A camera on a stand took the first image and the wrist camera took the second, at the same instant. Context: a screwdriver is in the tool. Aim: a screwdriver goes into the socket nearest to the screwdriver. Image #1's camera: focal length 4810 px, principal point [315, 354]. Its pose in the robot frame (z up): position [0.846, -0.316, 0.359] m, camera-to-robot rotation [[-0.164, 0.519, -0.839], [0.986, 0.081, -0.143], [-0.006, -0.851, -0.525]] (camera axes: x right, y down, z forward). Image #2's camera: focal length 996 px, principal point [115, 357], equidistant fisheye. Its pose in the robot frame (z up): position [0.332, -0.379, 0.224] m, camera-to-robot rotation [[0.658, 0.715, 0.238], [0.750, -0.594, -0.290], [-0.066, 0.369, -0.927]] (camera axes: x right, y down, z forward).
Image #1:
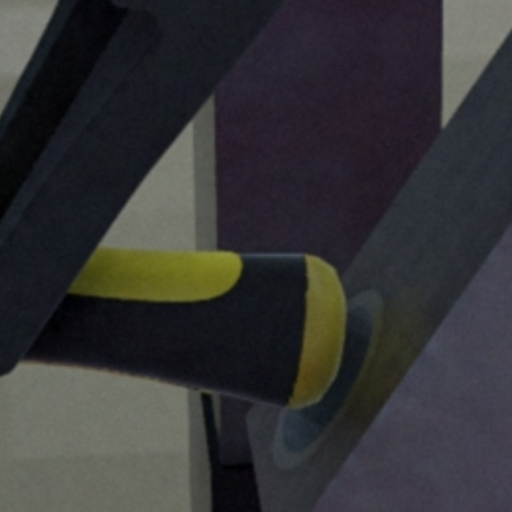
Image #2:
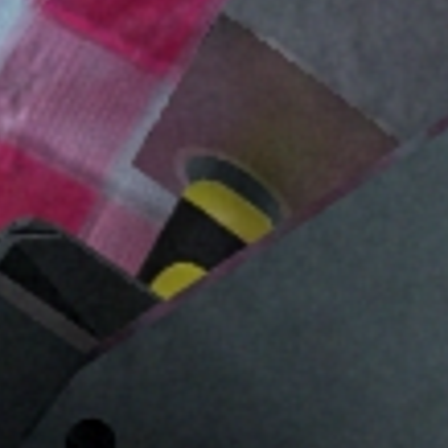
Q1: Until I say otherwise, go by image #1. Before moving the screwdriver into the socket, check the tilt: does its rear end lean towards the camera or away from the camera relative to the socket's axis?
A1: away

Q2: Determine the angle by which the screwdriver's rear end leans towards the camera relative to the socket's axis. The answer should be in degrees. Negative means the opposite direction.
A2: -8

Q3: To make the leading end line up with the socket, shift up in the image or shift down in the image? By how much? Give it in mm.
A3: down, 5.0 mm

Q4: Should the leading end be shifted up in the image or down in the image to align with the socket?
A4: down

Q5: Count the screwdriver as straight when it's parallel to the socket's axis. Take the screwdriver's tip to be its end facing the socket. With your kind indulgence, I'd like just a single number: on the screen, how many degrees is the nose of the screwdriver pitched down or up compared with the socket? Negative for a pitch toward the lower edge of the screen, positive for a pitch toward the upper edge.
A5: +22°

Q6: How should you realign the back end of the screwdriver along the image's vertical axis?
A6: Tilt it up

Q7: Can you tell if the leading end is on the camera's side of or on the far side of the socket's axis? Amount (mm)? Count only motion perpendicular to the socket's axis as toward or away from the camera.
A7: camera's side, 3.8 mm
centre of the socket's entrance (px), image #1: [327, 379]
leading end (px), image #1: [337, 336]
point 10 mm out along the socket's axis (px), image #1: [256, 341]
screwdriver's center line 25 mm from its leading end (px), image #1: [128, 312]
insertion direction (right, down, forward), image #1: [0.84, 0.45, 0.30]
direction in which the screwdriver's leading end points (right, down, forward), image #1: [0.98, 0.11, 0.15]
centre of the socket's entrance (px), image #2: [232, 193]
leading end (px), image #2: [244, 201]
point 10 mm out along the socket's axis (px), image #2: [202, 237]
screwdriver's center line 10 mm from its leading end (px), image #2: [209, 249]
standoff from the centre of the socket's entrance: 2.6 mm
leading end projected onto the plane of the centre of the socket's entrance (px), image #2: [252, 189]
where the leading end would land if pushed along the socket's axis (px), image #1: [356, 346]

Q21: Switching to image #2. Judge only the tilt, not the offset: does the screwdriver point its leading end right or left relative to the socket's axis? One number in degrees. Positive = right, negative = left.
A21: +2

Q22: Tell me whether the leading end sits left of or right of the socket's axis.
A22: right

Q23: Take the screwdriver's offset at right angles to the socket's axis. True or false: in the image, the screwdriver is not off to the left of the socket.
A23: True
